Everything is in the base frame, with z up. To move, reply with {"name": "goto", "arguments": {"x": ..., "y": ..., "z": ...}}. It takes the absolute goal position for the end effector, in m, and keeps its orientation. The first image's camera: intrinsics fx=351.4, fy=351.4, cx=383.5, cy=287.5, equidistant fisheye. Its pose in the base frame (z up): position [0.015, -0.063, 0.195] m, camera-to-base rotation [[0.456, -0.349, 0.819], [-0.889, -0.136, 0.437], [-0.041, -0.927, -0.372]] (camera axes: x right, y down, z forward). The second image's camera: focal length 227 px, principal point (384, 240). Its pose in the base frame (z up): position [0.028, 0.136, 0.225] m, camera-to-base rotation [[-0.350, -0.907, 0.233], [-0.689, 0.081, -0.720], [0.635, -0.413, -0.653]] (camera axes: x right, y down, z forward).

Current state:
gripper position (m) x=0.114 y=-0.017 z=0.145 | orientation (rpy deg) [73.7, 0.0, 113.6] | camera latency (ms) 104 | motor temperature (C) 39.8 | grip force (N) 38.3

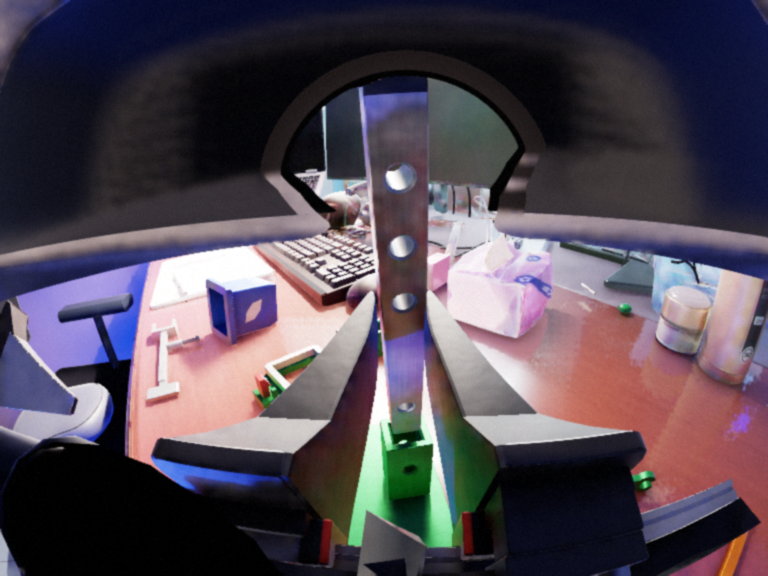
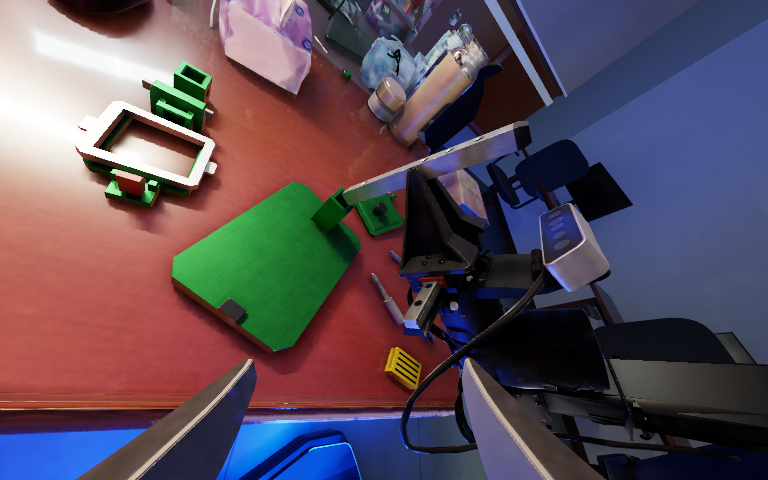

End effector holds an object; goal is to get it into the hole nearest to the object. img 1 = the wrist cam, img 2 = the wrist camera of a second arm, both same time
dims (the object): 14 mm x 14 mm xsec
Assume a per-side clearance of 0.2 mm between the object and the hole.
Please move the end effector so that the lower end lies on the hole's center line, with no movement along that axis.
{"name": "goto", "arguments": {"x": 0.114, "y": -0.017, "z": 0.145}}

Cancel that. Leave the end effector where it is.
{"name": "goto", "arguments": {"x": 0.114, "y": -0.017, "z": 0.145}}
